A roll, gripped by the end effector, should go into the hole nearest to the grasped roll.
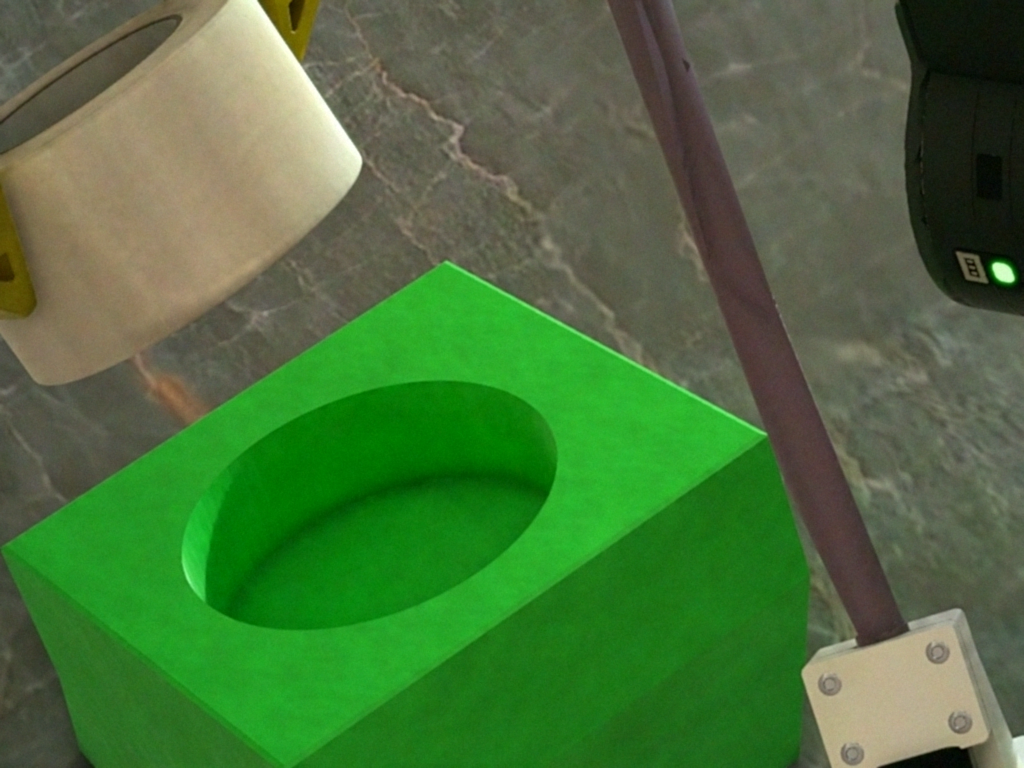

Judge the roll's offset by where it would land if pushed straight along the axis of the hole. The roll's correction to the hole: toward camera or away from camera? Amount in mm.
Toward camera, 16.9 mm.

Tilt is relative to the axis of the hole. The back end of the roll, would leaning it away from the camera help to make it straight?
No

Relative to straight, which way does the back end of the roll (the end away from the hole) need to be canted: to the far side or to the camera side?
Camera side

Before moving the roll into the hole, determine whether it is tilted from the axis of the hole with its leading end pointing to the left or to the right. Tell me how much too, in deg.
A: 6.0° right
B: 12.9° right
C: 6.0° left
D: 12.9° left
B

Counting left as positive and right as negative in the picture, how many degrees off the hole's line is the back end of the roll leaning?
12.9°
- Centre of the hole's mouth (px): [368, 500]
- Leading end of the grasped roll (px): [197, 267]
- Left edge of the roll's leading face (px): [33, 377]
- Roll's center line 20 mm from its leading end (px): [130, 170]
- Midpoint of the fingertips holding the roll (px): [142, 202]
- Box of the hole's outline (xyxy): [182, 380, 556, 630]
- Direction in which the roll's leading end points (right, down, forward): [0.53, 0.80, 0.28]
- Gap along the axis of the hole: 45.1 mm
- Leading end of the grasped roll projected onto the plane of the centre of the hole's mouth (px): [281, 476]
